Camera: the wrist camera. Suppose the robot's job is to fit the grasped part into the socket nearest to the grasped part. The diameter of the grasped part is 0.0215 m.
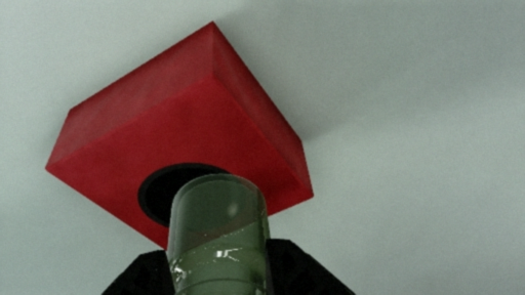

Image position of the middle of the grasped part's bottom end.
(219, 206)
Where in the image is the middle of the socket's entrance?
(193, 200)
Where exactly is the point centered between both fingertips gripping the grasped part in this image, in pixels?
(221, 291)
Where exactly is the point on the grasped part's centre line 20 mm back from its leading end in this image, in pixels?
(220, 282)
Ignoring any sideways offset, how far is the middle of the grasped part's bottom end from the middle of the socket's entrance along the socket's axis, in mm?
4 mm
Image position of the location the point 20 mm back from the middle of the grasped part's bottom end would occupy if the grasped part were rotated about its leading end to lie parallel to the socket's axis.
(220, 287)
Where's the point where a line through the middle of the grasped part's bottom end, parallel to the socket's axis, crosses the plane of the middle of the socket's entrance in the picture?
(219, 193)
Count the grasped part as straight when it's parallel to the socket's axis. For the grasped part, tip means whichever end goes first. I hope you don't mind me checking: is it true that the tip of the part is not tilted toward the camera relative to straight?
Yes
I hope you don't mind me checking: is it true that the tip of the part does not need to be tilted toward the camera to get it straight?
No
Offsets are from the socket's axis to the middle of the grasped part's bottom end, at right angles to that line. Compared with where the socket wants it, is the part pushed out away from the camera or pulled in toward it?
Pulled in
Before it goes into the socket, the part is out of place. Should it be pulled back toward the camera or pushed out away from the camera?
Pushed out
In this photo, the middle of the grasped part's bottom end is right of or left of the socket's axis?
Right
